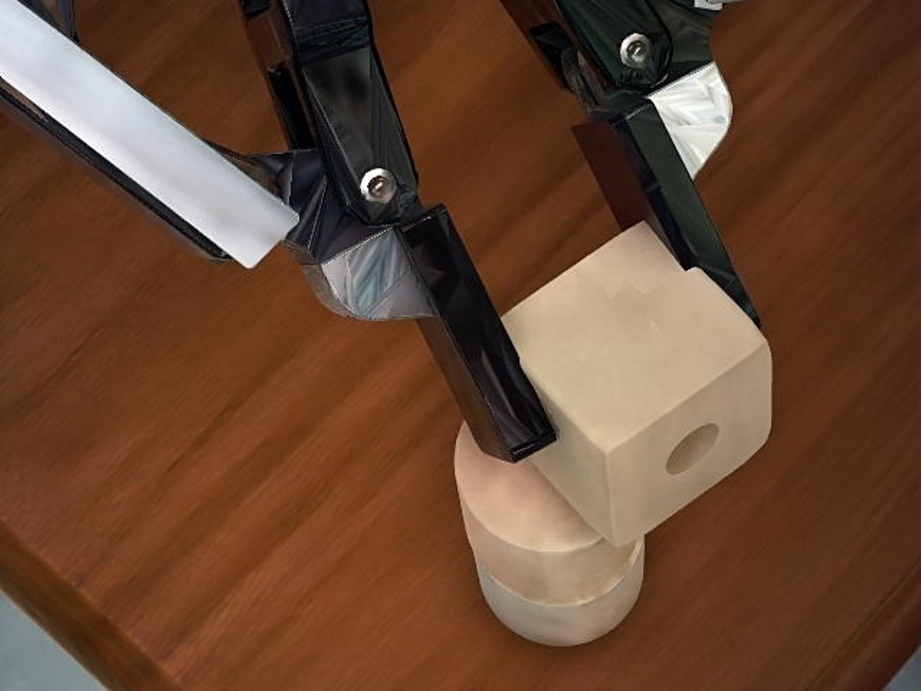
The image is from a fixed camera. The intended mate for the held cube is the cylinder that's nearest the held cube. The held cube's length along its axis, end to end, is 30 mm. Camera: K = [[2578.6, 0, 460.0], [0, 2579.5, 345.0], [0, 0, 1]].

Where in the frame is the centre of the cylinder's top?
[548, 459]

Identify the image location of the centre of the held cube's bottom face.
[636, 437]

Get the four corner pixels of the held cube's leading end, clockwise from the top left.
[502, 431], [655, 324], [773, 444], [616, 557]

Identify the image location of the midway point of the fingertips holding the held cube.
[622, 395]

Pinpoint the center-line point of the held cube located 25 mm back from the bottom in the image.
[628, 349]

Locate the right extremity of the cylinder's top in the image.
[644, 461]

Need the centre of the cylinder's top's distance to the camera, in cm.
39.4 cm

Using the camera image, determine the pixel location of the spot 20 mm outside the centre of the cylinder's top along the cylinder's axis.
[547, 419]

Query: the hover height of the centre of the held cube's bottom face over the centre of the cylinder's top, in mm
6.5 mm

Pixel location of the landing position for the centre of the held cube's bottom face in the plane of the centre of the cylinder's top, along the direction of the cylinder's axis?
[635, 450]

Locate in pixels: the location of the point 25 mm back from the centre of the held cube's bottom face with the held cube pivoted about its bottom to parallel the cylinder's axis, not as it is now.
[640, 384]

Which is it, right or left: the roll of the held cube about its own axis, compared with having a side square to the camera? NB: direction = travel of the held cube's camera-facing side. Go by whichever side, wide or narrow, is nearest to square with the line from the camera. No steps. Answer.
right

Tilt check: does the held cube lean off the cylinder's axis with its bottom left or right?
right

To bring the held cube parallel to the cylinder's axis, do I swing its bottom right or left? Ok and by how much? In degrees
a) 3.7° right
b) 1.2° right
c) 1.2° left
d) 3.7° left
d

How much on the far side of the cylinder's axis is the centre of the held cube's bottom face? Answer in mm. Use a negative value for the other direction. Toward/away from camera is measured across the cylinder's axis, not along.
1.6

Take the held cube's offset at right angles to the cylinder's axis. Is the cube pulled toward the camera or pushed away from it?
pushed

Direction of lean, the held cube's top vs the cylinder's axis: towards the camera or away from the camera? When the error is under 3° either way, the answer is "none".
away

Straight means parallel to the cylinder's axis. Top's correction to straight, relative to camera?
12.8° toward the camera.

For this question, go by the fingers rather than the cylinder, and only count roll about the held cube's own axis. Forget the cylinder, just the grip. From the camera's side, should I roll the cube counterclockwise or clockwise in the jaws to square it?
clockwise
